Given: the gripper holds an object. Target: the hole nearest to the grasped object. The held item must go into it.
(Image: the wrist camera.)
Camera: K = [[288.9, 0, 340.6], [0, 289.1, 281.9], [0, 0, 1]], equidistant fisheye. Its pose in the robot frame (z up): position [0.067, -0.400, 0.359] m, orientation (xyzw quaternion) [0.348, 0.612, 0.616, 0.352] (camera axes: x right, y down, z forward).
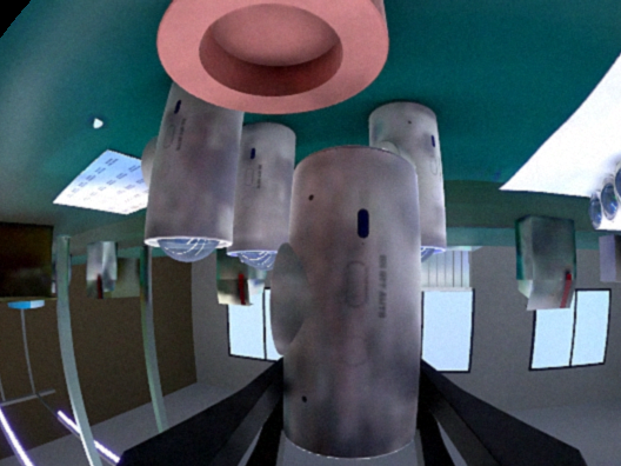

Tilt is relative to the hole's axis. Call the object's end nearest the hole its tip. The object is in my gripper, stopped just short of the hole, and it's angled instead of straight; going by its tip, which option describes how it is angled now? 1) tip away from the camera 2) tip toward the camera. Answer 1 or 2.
1
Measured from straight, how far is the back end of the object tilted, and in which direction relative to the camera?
6.7°, toward the camera
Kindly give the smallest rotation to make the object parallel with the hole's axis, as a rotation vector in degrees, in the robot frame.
[-5, 5, 0]
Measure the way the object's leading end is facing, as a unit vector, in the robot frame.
[0.09, 0.08, -0.99]
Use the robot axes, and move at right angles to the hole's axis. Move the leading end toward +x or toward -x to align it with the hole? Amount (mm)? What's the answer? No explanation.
13.9 mm -x
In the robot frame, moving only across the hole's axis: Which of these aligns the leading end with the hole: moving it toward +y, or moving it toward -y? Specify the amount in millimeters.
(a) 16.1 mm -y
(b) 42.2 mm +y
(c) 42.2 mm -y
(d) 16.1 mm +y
c
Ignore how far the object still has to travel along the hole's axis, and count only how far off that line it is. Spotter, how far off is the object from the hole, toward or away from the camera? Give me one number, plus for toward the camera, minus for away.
-30.3 mm
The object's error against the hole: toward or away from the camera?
Away
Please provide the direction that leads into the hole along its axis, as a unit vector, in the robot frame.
[0.00, 0.00, -1.00]
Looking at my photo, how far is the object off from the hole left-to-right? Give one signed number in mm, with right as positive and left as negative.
+32.4 mm
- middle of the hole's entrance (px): x=269, y=57
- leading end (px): x=355, y=176
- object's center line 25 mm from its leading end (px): x=354, y=237
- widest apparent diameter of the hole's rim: 144 px
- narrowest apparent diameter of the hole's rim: 92 px
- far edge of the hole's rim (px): x=276, y=96
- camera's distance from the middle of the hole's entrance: 10.8 cm
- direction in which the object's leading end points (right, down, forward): [0.03, -0.99, 0.11]
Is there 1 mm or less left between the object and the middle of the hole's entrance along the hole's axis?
no
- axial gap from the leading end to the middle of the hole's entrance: 33.8 mm
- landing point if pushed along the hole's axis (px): x=354, y=106
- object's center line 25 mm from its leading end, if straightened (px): x=355, y=239
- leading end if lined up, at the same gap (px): x=258, y=140
